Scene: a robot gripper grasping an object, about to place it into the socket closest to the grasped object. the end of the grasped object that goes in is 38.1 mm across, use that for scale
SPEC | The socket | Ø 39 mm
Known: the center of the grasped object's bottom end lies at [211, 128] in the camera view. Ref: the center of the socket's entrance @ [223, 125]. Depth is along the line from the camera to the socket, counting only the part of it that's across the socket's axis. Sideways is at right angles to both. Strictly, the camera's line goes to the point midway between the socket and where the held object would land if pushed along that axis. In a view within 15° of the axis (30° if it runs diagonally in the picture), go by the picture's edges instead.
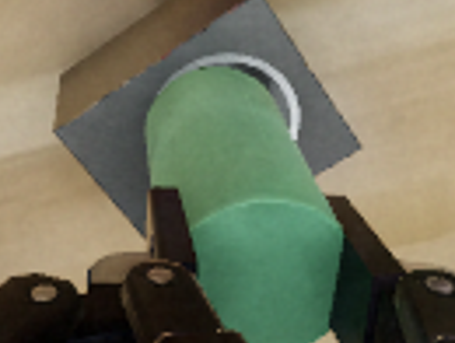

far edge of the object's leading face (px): [230, 183]
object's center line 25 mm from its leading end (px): [224, 169]
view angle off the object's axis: 26 degrees
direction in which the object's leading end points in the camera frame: [0.00, -0.43, 0.90]
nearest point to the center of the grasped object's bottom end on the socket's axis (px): [225, 130]
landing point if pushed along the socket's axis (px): [210, 123]
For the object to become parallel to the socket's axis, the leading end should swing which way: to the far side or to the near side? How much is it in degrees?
0 degrees
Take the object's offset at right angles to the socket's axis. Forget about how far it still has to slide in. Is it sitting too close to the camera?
Yes
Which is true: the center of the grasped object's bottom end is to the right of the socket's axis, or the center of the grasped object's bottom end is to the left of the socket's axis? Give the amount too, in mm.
3.5 mm left
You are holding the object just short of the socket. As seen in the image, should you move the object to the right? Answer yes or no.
Yes
